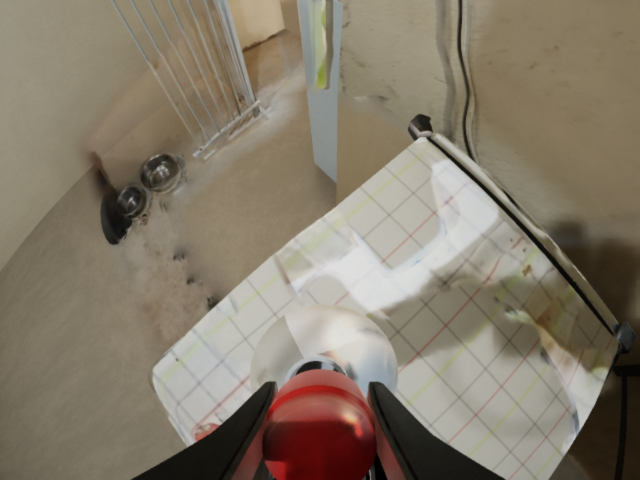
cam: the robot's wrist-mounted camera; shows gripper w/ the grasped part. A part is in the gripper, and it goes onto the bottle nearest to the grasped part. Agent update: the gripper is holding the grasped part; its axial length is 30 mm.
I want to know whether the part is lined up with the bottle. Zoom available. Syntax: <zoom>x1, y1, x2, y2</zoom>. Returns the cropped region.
<zoom>230, 300, 410, 480</zoom>
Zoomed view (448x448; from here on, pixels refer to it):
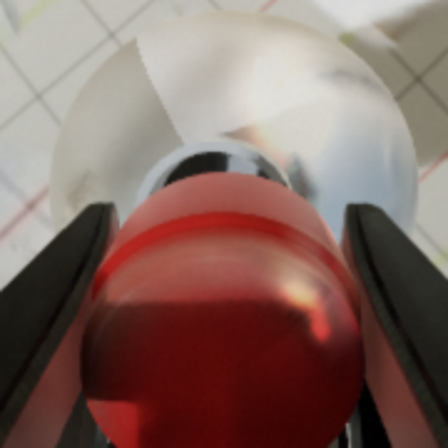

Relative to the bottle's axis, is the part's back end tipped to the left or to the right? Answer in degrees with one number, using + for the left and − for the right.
-3

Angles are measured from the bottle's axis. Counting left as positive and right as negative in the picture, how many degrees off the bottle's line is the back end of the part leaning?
-3°

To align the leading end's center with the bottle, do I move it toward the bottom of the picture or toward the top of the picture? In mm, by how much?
Up, 5.9 mm

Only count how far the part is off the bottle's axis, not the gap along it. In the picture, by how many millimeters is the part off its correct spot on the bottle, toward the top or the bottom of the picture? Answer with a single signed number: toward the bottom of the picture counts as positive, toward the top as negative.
+5.9 mm

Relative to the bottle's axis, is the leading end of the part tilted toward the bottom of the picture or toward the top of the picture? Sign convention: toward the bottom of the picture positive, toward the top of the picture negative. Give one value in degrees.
-7

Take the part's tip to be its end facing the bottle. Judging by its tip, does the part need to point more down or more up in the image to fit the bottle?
down

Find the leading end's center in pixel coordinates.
(225, 278)

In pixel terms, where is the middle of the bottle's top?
(214, 219)

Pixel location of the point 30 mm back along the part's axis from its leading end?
(222, 383)

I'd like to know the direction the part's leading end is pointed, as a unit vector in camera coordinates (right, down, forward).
[0.01, 0.20, 0.98]

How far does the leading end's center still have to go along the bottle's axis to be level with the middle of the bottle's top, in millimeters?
Unclear when looking along the axis: probably 6 to 19 mm. A side view would settle it.

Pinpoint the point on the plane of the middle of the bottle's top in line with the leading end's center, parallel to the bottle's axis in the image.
(232, 260)

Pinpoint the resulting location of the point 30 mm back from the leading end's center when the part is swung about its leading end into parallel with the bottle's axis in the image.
(201, 343)
